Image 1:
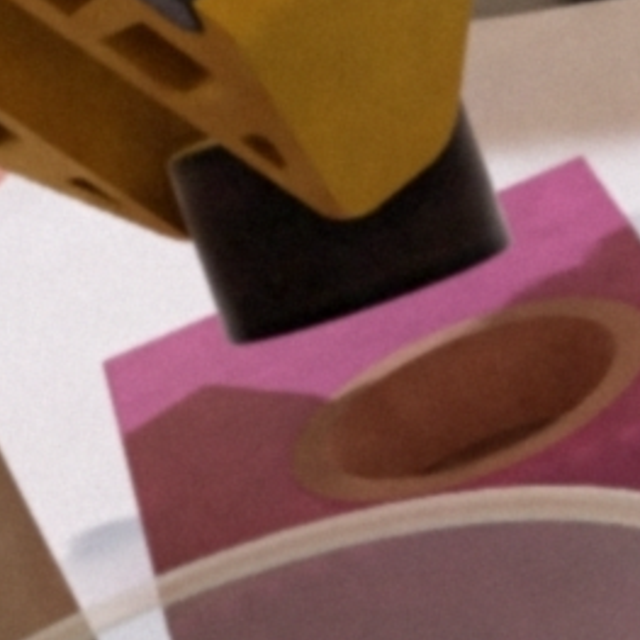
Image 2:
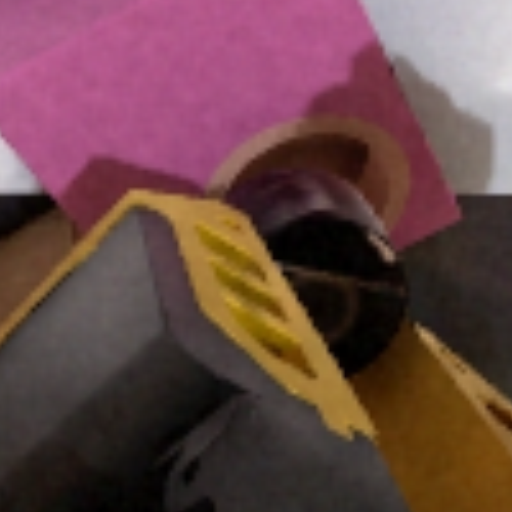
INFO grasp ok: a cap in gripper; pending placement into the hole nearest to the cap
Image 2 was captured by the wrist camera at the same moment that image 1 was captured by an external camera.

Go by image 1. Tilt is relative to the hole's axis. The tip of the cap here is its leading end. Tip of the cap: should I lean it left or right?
Right.
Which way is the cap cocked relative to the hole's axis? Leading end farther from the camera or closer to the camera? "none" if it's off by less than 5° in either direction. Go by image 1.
Closer
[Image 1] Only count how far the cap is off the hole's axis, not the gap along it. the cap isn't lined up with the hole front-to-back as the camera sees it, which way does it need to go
forward, toward the camera
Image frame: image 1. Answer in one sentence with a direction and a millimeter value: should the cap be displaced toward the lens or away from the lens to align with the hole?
It should be displaced 4.5 mm toward the lens.
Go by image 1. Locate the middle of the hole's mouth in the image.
x=470, y=395
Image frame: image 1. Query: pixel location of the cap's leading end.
x=370, y=293
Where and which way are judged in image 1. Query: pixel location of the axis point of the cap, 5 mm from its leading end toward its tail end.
x=354, y=247
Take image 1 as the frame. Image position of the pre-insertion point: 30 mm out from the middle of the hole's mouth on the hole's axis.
x=362, y=134
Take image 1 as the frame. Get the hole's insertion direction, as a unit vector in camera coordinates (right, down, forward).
[0.36, 0.82, 0.45]
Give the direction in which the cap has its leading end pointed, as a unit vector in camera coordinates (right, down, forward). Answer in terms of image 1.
[0.33, 0.92, 0.19]
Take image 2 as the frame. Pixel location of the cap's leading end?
x=289, y=248
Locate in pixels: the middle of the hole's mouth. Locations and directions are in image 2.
x=306, y=203
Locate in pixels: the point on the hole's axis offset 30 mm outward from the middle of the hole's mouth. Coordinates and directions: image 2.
x=358, y=324
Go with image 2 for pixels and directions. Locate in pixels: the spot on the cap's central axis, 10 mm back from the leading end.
x=301, y=277
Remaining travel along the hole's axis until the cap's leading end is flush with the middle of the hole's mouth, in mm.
12.7 mm
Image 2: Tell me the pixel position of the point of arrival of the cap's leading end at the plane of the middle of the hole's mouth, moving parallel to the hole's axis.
x=270, y=201
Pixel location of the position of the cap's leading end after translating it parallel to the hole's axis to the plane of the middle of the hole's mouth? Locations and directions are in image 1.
x=415, y=400
